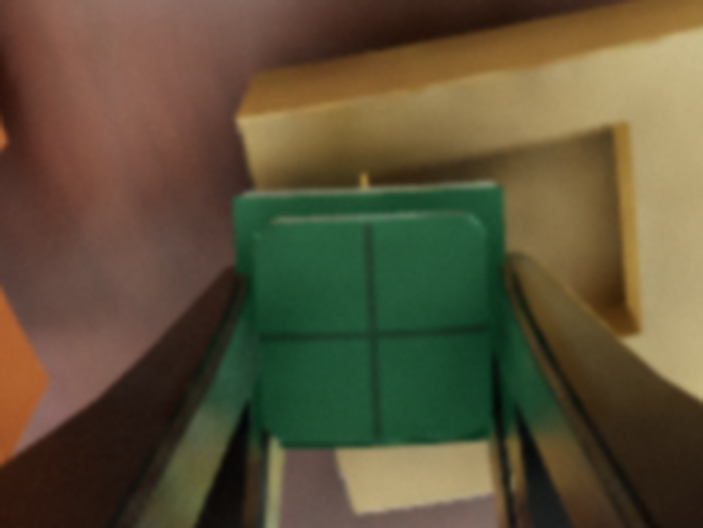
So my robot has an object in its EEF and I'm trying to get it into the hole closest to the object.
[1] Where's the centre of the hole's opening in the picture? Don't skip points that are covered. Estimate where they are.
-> (513, 263)
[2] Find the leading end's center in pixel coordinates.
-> (374, 308)
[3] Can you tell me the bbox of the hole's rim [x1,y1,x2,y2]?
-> [360, 120, 641, 382]
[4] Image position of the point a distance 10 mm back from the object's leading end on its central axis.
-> (373, 326)
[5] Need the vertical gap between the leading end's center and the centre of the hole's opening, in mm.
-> 11
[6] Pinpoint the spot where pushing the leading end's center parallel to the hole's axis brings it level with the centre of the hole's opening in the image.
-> (372, 264)
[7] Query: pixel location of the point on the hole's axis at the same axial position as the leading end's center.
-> (527, 306)
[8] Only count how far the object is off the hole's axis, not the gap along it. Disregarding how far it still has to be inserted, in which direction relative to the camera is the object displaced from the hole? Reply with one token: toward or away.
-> toward
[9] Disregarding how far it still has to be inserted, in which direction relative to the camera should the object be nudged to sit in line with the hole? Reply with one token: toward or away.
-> away
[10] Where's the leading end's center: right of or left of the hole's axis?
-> Left
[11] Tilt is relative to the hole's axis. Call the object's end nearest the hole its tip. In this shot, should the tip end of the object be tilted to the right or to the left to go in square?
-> It should be tilted to the right.
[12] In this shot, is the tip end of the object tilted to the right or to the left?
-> It's tilted to the left.
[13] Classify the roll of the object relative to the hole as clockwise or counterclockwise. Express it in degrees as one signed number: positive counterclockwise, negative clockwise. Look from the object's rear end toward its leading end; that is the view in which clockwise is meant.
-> -8.4
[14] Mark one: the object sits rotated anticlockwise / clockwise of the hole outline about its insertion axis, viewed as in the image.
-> clockwise
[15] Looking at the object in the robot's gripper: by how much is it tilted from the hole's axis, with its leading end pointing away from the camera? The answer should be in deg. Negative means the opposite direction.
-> 22.5
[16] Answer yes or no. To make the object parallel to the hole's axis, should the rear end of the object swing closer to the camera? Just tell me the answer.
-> No
